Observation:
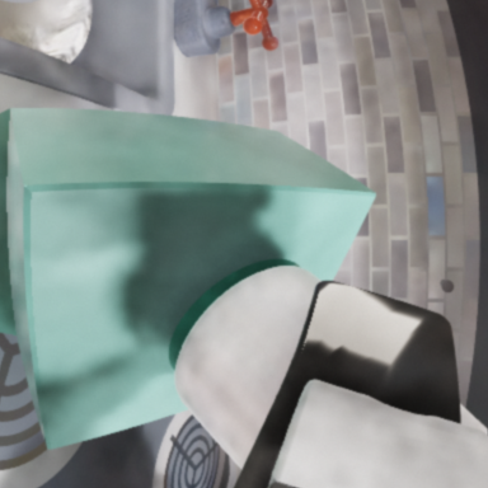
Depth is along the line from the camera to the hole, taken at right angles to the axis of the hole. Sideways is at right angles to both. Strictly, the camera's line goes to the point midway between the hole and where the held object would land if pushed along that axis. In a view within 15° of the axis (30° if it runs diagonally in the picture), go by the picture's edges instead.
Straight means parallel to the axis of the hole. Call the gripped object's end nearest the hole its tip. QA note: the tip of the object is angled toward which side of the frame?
Left
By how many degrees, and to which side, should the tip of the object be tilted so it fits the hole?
6° to the right
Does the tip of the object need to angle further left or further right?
Further right
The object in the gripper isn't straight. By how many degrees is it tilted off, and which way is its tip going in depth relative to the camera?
3°, tip away from the camera
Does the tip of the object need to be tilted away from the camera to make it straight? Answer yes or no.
no
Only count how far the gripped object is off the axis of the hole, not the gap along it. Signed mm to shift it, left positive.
-0.9 mm
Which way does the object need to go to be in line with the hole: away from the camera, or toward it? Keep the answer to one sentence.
It needs to go away from the camera.
